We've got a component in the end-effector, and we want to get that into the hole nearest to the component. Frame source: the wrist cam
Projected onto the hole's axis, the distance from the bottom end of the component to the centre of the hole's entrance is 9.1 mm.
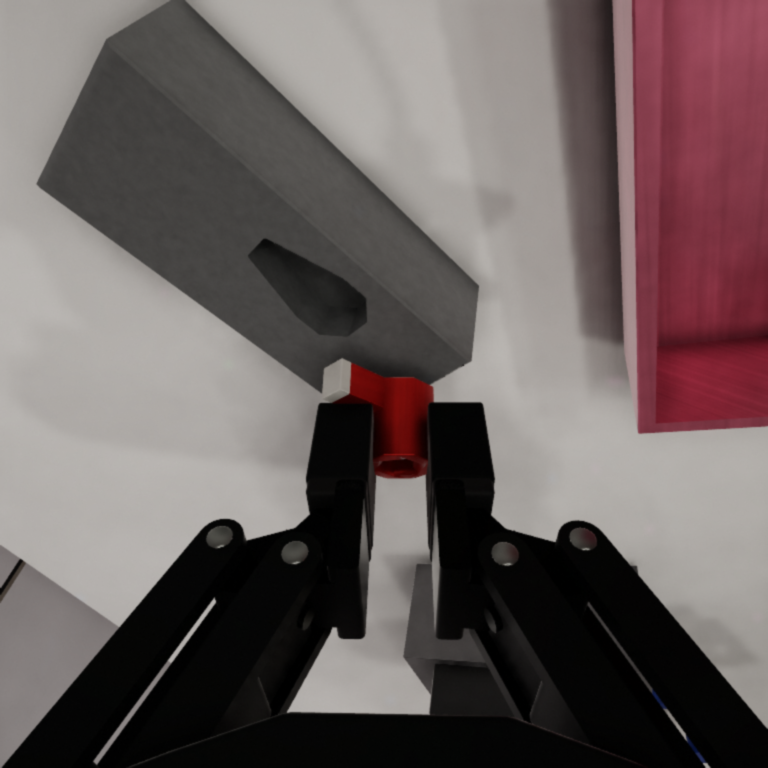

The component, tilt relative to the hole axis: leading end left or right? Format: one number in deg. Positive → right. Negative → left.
-13
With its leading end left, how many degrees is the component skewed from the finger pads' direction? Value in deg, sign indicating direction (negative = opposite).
0
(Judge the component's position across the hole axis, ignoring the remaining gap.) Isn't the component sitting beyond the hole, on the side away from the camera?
Yes
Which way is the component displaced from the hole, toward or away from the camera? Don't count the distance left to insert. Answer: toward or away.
away
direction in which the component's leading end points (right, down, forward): [0.01, -0.89, 0.46]
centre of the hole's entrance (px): (308, 290)
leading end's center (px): (380, 383)
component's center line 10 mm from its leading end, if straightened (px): (369, 426)
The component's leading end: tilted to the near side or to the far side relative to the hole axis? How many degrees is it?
near side, 13 deg
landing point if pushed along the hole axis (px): (388, 348)
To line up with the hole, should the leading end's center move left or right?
left
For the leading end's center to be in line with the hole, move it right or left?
left
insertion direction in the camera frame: [0.17, -0.71, 0.68]
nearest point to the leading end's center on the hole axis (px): (294, 323)
